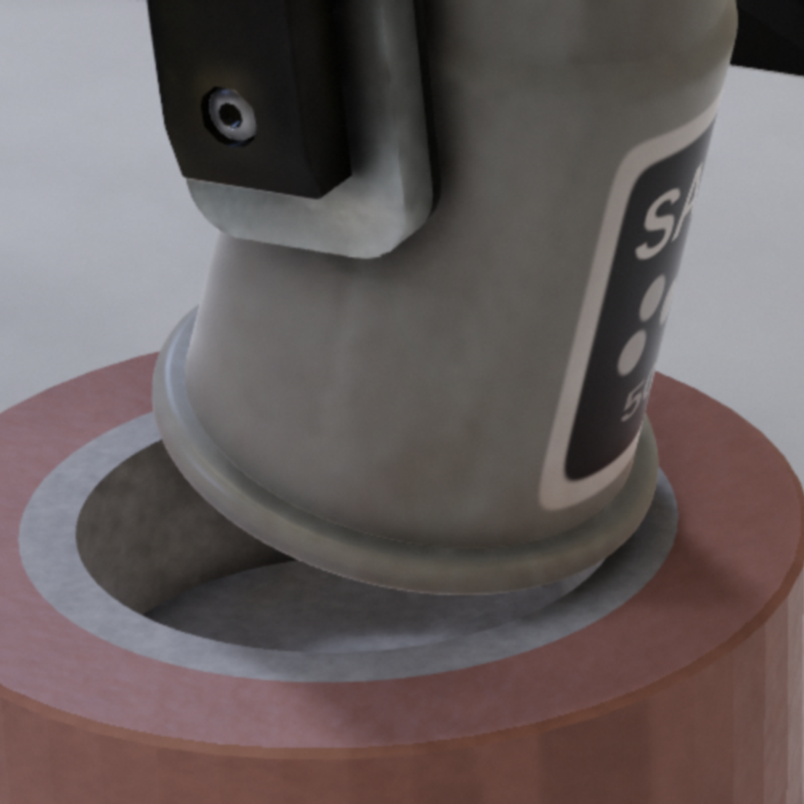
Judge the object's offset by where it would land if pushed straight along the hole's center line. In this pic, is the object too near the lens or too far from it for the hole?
Too far
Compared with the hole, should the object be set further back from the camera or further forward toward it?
Further forward
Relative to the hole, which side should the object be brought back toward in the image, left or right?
Left
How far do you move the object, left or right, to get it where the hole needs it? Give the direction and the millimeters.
5 mm left
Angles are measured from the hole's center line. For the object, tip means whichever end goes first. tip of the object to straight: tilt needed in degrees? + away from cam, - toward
-10°
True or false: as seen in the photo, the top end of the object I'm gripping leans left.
False
